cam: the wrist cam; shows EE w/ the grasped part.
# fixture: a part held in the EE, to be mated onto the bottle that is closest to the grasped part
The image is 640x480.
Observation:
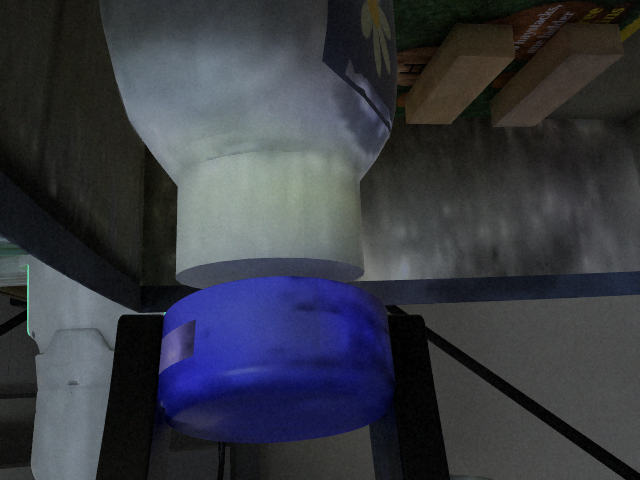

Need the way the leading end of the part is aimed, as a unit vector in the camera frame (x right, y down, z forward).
[-0.06, -0.86, 0.51]
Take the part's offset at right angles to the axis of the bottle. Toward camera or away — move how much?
6.6 mm away from the camera.
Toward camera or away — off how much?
6.6 mm toward the camera.
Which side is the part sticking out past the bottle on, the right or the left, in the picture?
right
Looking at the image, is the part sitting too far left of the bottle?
No
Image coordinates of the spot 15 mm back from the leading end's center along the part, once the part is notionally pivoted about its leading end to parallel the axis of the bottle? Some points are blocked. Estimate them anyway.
(278, 409)
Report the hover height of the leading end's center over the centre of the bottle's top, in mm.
9.5 mm
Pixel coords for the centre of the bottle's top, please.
(271, 277)
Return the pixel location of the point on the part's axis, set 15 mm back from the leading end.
(278, 406)
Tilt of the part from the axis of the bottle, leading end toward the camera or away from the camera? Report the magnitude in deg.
away, 17°
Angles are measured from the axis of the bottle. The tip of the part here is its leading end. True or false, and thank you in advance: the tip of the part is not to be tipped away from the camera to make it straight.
True
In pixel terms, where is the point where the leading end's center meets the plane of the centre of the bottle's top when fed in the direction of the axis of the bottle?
(274, 271)
